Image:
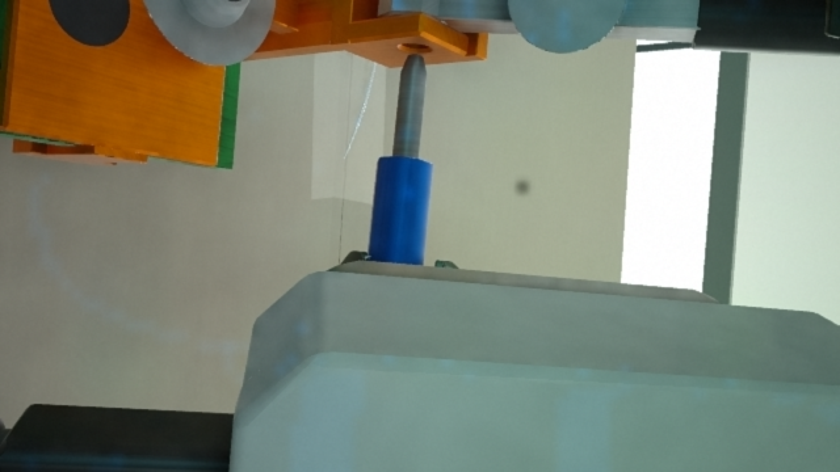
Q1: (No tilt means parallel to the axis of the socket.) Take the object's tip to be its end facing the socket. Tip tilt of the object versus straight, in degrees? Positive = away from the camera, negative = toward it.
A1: +6°
